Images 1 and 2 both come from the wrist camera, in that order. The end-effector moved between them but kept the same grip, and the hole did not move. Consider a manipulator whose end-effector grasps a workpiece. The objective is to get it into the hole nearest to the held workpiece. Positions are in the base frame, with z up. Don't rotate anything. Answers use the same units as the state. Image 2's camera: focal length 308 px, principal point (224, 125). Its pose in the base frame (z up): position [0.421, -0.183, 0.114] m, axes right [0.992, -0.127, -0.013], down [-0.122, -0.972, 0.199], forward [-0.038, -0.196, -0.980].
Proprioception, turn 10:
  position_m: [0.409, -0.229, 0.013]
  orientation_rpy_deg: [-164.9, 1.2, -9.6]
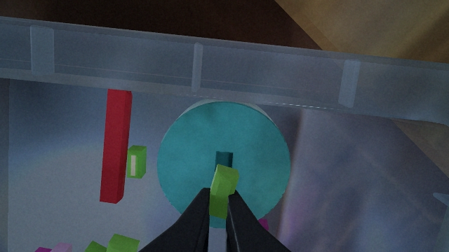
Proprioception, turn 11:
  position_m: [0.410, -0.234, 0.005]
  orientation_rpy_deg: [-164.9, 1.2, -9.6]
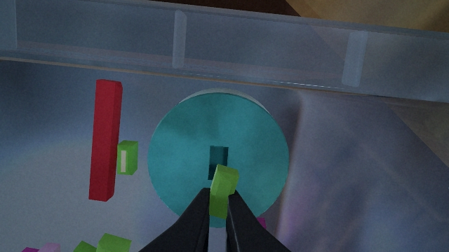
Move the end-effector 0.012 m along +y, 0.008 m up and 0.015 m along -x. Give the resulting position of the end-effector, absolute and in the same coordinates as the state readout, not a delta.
[0.395, -0.222, 0.013]
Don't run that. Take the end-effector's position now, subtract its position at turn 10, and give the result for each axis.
[0.001, -0.005, -0.008]
